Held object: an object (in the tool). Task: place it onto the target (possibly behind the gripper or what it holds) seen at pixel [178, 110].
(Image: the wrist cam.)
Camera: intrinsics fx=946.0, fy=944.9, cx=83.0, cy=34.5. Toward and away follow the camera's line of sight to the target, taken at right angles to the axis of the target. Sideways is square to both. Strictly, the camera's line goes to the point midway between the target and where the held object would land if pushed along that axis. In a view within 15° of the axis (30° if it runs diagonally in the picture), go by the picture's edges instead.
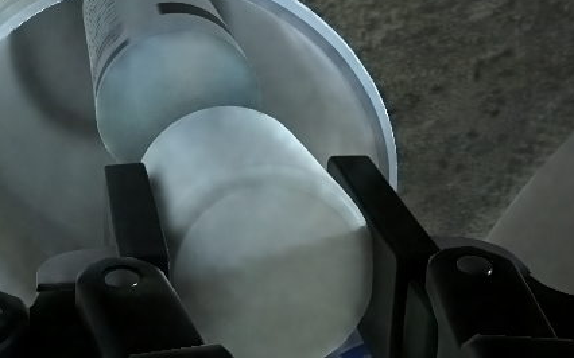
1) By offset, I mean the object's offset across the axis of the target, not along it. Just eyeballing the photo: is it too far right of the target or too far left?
It's too far right.
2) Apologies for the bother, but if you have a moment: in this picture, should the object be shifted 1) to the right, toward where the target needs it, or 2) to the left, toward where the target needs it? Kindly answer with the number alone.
2
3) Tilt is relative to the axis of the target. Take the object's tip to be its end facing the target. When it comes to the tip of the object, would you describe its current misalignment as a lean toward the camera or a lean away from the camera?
Away
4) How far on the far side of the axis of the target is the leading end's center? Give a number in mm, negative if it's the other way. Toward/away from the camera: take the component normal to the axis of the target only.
+10.9
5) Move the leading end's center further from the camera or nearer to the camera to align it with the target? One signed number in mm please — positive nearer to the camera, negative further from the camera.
+10.9
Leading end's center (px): [222, 192]
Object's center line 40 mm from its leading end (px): [268, 277]
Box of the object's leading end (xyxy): [133, 106, 312, 277]
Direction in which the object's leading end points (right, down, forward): [-0.02, -0.15, 0.99]
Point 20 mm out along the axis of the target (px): [192, 149]
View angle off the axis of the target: 23 degrees
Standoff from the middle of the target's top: 19.4 mm
